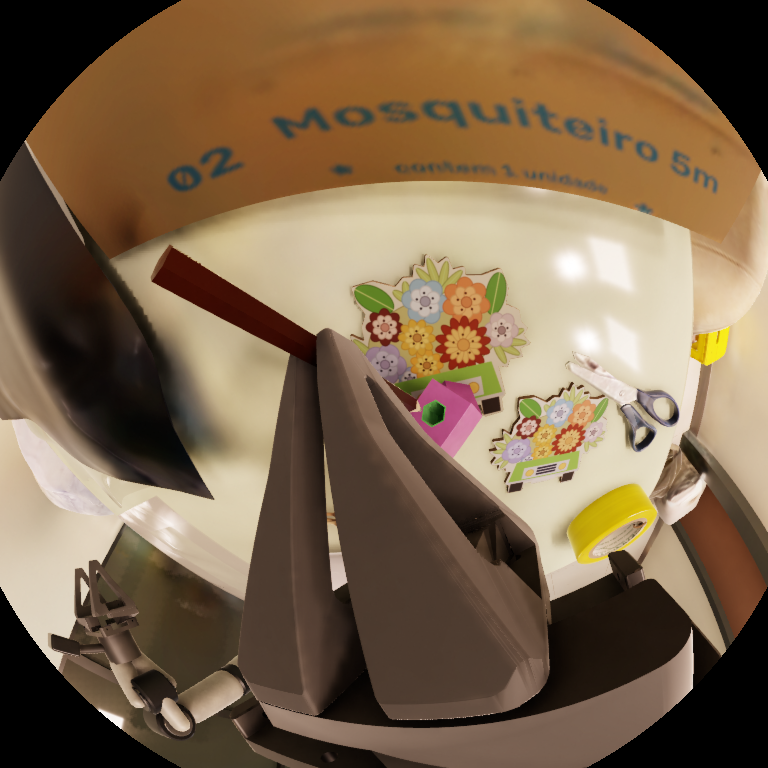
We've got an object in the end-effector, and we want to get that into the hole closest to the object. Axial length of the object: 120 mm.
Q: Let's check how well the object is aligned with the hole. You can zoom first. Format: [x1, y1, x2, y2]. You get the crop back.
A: [380, 360, 480, 460]
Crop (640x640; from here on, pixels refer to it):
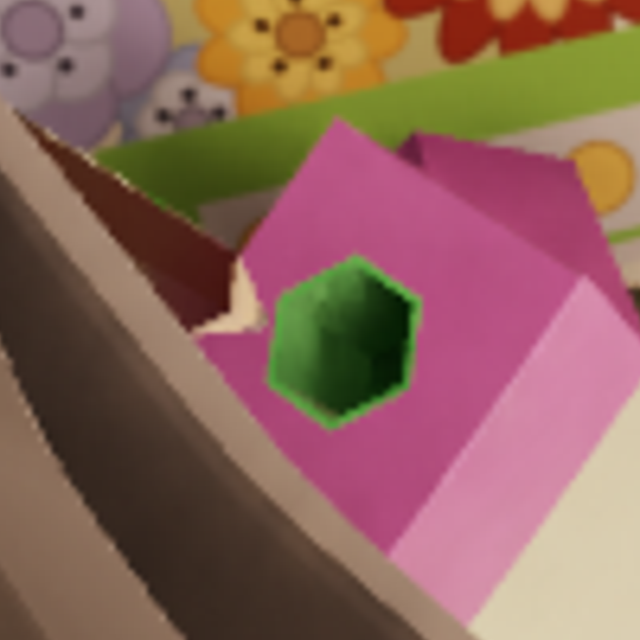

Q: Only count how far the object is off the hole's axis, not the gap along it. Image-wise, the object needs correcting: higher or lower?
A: Lower

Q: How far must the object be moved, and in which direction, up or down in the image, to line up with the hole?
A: 1 mm down

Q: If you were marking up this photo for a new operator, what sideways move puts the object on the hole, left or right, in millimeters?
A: Right, 4 mm

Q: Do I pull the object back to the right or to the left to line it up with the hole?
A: right
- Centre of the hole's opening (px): (343, 341)
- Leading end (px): (264, 323)
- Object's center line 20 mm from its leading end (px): (154, 261)
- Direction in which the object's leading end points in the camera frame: [0.46, 0.27, 0.85]
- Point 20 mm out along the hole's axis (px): (244, 277)
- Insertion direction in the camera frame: [0.47, 0.30, 0.83]
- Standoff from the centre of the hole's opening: 5 mm
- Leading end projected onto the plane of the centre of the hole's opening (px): (286, 336)
